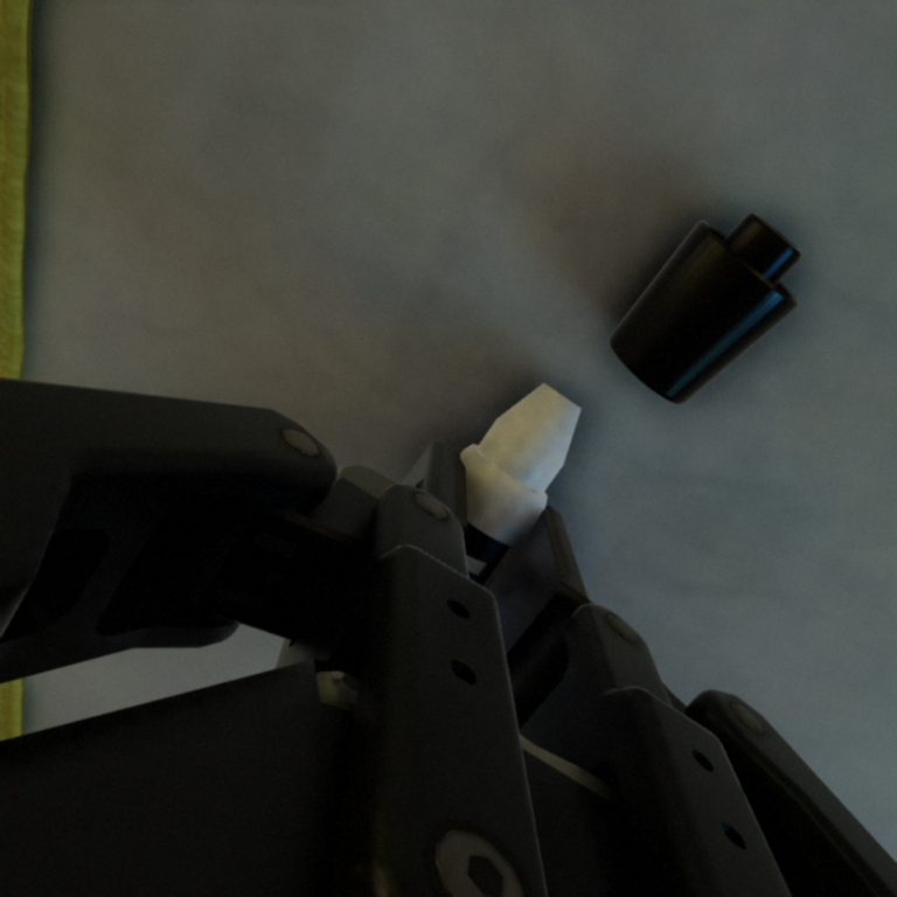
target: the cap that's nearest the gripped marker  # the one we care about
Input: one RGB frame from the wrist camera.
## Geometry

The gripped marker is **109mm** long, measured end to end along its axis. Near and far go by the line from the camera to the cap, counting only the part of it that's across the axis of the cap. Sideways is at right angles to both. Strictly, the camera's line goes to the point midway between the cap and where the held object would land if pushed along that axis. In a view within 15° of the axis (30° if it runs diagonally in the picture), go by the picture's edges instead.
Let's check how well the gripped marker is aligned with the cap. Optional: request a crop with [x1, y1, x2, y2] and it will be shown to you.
[370, 150, 790, 570]
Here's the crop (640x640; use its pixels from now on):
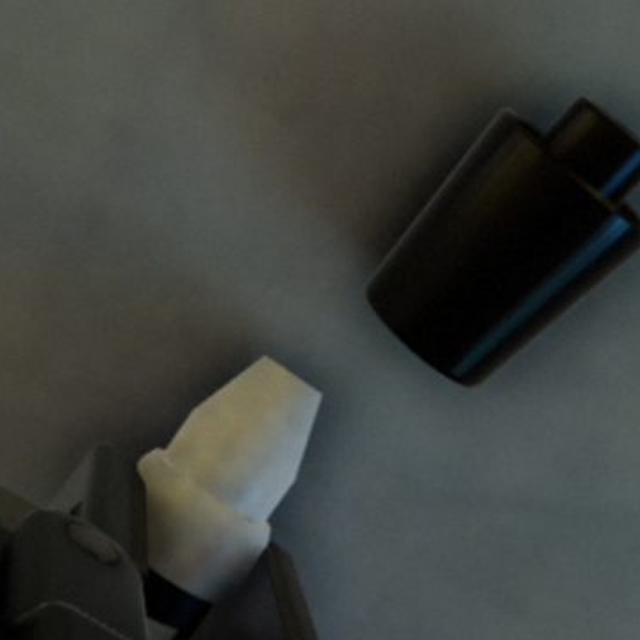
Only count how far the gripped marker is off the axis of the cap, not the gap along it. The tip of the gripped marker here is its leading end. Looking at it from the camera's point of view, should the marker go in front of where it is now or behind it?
front
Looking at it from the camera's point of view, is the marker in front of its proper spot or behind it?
behind
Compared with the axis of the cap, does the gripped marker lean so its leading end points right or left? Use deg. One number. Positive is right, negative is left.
-7.4
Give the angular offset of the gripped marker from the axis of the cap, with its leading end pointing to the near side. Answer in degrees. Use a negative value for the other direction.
-18.7
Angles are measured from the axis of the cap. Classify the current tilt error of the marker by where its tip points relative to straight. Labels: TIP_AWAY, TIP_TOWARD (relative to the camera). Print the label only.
TIP_AWAY
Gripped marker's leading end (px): (293, 374)
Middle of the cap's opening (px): (422, 335)
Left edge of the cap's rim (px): (371, 290)
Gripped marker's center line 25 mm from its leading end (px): (171, 547)
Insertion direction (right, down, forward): [0.57, -0.68, -0.46]
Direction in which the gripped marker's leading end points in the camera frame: [0.56, -0.82, -0.14]
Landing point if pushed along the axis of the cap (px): (373, 286)
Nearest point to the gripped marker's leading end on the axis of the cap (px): (338, 422)
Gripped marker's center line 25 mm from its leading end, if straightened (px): (166, 515)
